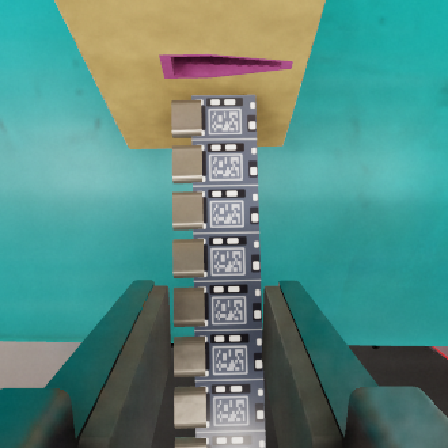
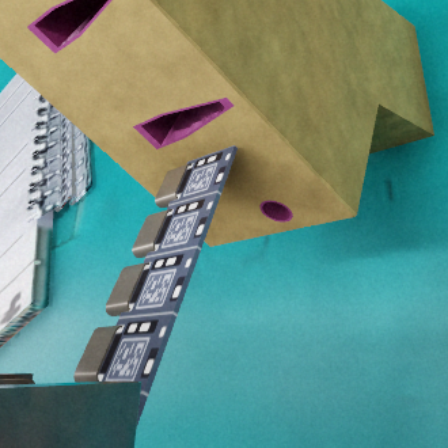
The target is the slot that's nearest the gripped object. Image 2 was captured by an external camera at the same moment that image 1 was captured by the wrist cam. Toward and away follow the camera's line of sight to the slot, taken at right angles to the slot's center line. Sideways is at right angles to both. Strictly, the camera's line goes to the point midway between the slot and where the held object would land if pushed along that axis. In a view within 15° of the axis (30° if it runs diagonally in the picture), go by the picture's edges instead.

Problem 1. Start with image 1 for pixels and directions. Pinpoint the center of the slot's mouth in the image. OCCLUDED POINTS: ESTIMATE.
[227, 66]
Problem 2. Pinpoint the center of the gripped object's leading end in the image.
[213, 96]
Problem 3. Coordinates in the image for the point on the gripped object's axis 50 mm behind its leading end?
[220, 310]
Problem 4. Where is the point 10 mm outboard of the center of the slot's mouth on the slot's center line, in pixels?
[228, 109]
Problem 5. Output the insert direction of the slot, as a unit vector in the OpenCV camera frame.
[-0.03, -0.99, 0.16]
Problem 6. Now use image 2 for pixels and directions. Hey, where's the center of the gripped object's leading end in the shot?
[204, 157]
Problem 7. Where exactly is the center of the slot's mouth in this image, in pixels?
[184, 121]
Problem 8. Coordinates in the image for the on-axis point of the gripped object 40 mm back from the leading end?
[120, 366]
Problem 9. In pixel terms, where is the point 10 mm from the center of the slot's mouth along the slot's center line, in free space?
[162, 159]
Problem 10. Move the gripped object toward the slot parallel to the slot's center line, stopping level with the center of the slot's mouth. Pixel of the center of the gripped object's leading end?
[205, 155]
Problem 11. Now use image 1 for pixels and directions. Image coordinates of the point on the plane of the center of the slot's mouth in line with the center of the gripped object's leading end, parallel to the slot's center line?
[213, 93]
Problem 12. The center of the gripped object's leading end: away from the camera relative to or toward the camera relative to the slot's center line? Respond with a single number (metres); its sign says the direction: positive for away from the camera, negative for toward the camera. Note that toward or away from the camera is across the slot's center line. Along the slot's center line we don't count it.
0.010
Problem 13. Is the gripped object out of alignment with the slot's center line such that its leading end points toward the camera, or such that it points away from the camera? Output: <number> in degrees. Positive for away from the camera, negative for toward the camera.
-4
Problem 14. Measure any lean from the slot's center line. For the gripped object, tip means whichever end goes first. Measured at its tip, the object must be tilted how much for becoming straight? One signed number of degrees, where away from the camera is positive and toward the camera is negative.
+4°
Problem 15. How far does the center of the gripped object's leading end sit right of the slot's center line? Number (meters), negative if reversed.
-0.003
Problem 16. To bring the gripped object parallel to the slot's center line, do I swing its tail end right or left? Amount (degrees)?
0°
